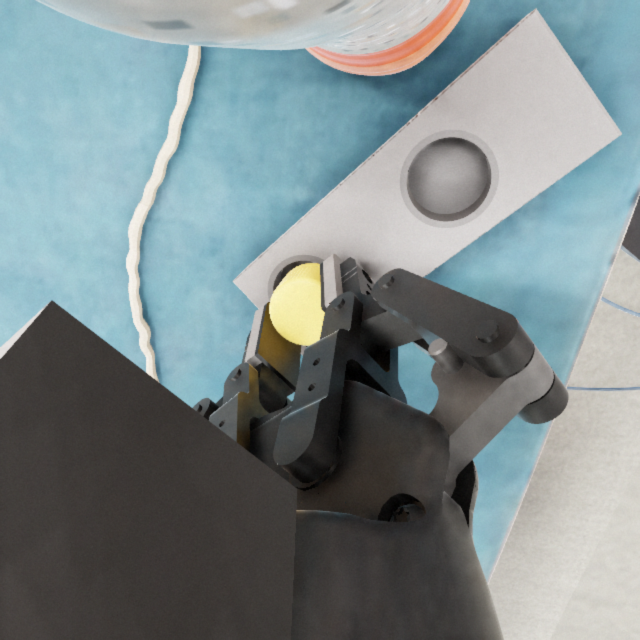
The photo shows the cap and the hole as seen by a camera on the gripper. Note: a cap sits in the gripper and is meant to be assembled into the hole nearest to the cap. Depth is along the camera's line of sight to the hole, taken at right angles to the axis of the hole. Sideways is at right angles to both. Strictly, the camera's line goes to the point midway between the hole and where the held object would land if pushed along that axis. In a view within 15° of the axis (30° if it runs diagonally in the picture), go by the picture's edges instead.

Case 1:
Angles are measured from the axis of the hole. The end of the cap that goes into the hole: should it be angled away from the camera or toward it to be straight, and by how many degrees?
Toward the camera, 4°

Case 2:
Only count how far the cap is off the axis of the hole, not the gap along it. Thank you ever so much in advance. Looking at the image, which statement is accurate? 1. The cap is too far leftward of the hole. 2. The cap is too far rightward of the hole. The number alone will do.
2

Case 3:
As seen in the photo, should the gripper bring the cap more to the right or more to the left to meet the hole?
It should bring it more to the left.

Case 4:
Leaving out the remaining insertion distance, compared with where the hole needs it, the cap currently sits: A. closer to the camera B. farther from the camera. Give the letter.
A

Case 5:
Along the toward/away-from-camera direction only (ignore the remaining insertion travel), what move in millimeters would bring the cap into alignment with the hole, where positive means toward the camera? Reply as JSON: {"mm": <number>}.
{"mm": -2.0}
